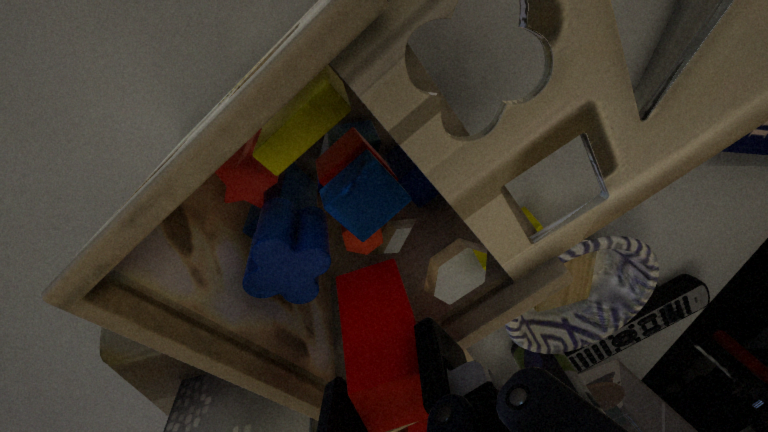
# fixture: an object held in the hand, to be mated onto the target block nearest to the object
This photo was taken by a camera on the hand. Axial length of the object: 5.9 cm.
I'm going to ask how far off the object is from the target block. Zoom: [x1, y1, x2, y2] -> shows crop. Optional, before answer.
[180, 72, 540, 432]
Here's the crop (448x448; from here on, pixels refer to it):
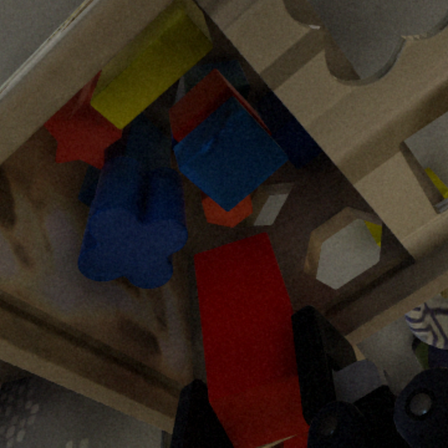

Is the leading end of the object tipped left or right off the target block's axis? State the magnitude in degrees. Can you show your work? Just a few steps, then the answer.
Leading end at (239, 268)
50 mm back along its center line: (264, 386)
If it were straight, that would be at (262, 387)
The difference has a component of 1.9 px right
At about 3.41 px/mm, that's 1.9 / 3.41 = 0.6 mm
Its tail end leans asin(0.6 / 50) = 1° that way, so its leading end points left
So: left, 1°

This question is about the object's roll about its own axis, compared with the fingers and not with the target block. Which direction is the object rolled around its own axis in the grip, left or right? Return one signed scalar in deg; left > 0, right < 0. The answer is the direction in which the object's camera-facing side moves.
-25

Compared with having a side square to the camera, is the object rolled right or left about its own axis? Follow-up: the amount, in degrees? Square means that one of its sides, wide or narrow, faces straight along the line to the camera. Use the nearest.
left, 6°

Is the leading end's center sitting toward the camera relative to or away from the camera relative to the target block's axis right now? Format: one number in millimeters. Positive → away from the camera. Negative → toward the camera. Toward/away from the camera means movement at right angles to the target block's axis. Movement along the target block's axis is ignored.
-7.9
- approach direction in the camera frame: [-0.17, -0.53, 0.83]
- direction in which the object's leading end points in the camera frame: [-0.18, -0.52, 0.84]
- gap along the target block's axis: 52.0 mm
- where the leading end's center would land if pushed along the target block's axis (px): (224, 194)
